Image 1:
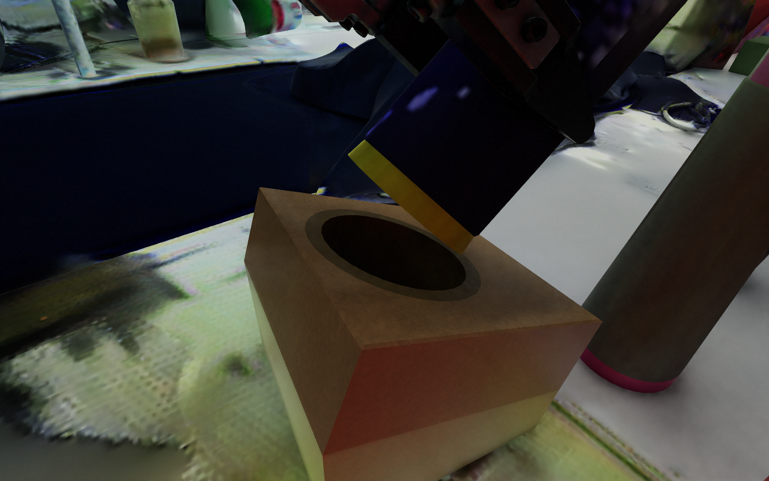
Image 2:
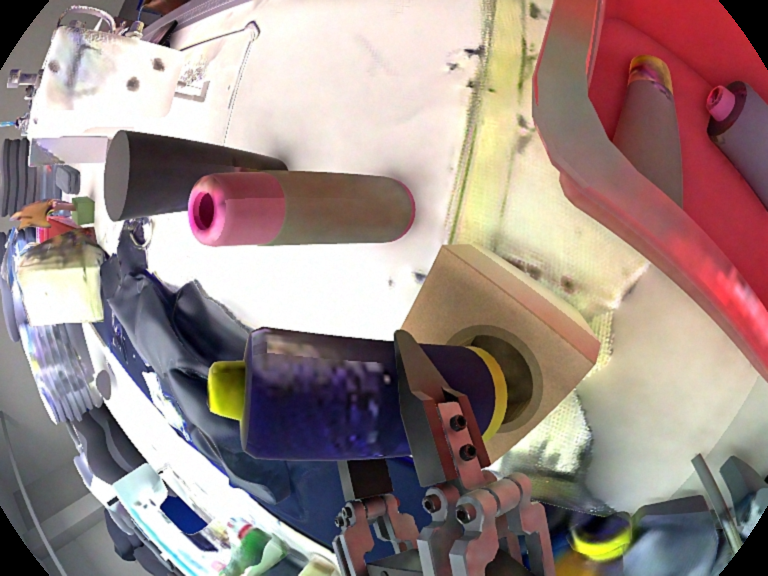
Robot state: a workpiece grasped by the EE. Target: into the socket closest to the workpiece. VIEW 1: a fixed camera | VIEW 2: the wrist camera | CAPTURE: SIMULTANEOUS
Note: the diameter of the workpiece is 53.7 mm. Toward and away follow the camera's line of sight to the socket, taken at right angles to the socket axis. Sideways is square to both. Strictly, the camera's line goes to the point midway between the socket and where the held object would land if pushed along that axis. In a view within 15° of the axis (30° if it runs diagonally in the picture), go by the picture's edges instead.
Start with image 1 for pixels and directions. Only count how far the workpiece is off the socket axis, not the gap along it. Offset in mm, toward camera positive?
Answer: -5 mm
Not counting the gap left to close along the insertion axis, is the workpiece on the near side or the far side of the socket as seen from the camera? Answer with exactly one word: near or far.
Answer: far
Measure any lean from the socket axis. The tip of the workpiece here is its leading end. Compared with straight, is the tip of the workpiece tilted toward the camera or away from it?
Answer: The tip is tilted 12° toward the camera.
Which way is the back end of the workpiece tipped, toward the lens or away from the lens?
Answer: Away from the lens
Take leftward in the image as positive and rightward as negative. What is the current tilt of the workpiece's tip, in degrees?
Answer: 22°
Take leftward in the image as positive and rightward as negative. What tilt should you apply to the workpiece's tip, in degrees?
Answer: -22°
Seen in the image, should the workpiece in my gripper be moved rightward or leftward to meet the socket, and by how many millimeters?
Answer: Rightward, 2 mm
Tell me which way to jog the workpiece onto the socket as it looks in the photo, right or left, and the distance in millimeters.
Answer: Right, 2 millimeters
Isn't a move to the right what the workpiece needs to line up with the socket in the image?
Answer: Yes
